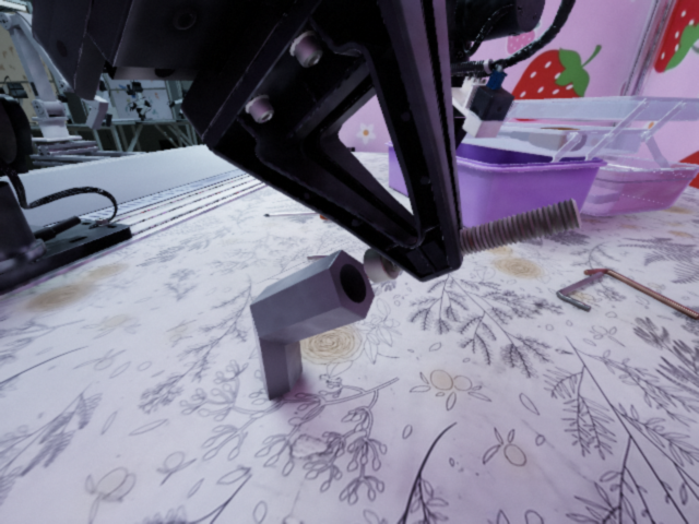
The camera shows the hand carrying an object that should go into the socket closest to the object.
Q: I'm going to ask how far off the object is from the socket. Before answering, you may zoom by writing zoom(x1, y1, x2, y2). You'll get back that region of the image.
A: zoom(270, 170, 510, 410)
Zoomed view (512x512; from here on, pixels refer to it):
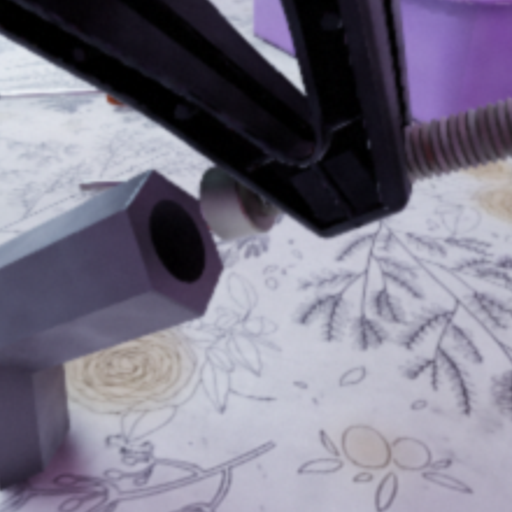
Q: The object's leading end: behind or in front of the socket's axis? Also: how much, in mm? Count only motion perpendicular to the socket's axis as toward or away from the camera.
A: behind, 3.6 mm
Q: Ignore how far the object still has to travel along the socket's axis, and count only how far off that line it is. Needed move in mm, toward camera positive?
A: 3.6 mm
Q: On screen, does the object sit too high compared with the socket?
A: Yes
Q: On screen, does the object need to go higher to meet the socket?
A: No
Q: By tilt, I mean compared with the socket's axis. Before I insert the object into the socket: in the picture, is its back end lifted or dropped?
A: Dropped
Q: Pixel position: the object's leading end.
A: (218, 204)
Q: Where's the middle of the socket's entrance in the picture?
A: (178, 240)
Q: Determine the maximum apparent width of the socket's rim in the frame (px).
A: 88 px
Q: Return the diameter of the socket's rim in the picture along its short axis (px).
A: 48 px
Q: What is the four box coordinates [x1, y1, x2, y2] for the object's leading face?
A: [196, 167, 239, 241]
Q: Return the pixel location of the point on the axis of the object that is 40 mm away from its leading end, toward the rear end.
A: (458, 142)
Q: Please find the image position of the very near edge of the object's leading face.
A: (199, 212)
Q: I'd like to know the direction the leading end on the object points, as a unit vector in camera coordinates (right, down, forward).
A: [-0.79, 0.22, 0.58]
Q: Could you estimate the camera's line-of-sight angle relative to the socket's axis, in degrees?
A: 57°
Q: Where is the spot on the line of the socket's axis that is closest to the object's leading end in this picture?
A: (216, 224)
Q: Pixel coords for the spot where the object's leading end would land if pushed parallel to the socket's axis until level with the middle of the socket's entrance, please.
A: (181, 220)
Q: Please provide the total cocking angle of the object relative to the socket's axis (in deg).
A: 8°
